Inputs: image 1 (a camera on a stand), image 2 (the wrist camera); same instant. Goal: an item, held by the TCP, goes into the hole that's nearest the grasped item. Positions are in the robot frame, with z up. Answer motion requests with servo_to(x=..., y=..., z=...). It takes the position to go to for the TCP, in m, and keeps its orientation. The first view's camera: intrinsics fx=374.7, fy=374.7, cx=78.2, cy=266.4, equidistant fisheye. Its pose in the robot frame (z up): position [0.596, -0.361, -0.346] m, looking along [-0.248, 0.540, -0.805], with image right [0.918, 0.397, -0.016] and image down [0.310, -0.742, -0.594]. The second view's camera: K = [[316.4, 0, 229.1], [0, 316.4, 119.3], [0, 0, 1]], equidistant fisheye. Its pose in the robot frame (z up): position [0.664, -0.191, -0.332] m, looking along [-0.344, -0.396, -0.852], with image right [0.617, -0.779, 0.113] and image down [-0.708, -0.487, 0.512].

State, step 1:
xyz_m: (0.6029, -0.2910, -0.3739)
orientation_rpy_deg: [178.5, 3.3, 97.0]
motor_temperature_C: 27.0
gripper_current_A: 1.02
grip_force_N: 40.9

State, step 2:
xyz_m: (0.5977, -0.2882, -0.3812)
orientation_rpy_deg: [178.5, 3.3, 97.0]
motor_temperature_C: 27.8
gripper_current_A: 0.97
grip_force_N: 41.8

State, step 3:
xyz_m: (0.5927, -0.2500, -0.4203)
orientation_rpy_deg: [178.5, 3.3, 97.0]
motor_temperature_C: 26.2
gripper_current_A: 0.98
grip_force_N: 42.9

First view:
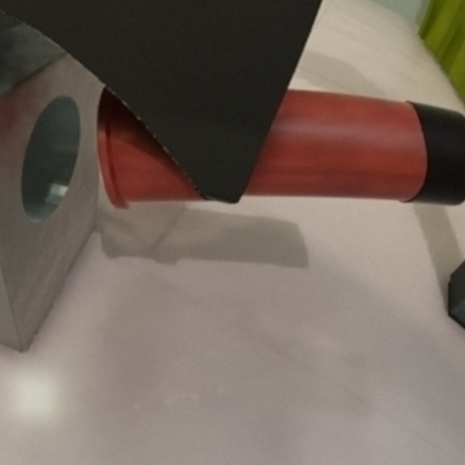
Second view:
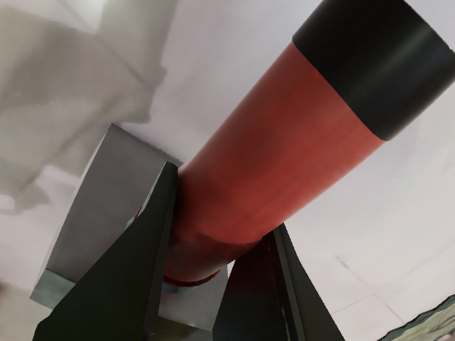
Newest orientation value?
[178.5, 3.3, 97.0]
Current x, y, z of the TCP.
(0.5927, -0.2500, -0.4203)
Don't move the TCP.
servo_to(x=0.5927, y=-0.2500, z=-0.4203)
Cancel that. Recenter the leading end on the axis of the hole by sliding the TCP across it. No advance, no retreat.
servo_to(x=0.5927, y=-0.2554, z=-0.4292)
